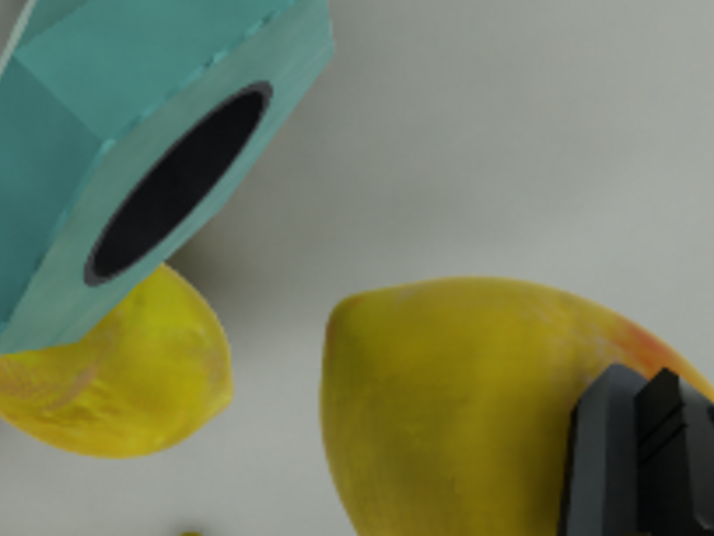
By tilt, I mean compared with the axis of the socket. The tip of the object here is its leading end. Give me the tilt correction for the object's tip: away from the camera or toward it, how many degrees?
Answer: Toward the camera, 9°
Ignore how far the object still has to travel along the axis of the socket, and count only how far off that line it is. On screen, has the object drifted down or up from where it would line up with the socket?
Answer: Up
